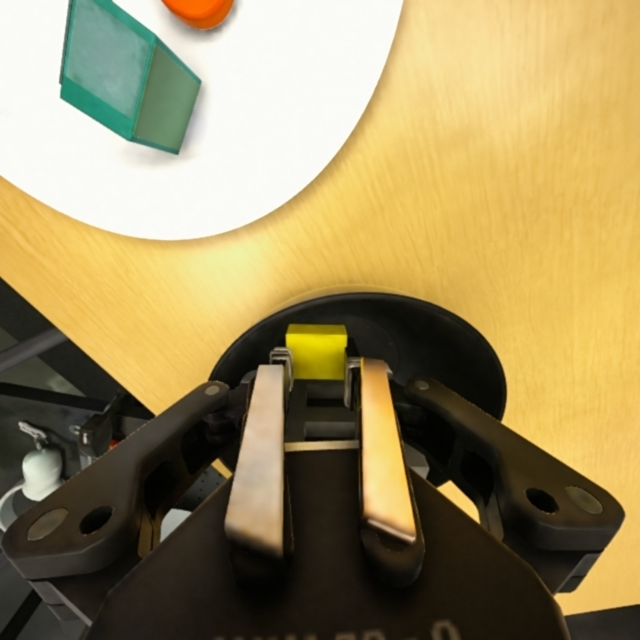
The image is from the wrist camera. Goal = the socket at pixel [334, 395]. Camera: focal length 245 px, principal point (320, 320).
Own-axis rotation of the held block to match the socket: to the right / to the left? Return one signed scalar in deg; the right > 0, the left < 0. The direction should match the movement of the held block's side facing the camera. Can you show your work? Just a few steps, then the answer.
Across its leading end, its midline runs from (289, 371) to (344, 372)
Matched to the socket, that would run from (289, 371) to (343, 372)
So it's rolled about 0°
Final answer: 0
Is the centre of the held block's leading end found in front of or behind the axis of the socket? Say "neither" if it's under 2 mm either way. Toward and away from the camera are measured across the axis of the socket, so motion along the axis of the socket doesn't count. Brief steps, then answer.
Leading end at (316, 372), socket at (334, 395)
Gap along the axis ≈ 24.4 mm
Pushed straight in, it lands at (315, 402)
Its miss has a component of 8.3 px toward the viewer
Scale that way ≈ 1.13 px/mm
Offset = 8.3 / 1.13 = 7.3 mm
Final answer: In front
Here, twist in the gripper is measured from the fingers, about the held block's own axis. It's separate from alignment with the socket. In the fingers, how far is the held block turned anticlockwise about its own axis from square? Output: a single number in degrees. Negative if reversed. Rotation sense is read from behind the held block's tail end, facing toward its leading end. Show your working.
Across its leading end, its midline runs from (289, 371) to (344, 372)
Square in the fingers, that would run from (289, 372) to (343, 372)
So it's rolled about 2° clockwise
Final answer: -2
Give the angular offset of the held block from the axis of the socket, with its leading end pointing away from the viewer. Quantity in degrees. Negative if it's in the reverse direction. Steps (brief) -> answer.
Leading end at (316, 372)
20 mm back along its center line: (317, 341)
If it were straight, that would be at (317, 343)
The difference has a component of 2.2 px away from the viewer
At about 0.96 px/mm, that's 2.2 / 0.96 = 2.3 mm
Its tail end leans asin(2.3 / 20) = 7° that way, so its leading end points toward the viewer
Final answer: -7
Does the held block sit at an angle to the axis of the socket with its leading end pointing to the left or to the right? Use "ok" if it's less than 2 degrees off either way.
ok
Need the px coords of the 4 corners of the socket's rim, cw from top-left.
(306, 384), (360, 385), (365, 407), (305, 406)
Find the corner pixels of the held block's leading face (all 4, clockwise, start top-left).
(290, 364), (342, 365), (345, 380), (287, 379)
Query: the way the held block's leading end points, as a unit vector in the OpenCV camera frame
[-0.02, 0.94, 0.35]
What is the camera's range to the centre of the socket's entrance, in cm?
17.1 cm
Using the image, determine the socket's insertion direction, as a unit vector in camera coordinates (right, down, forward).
[-0.02, 0.89, 0.45]
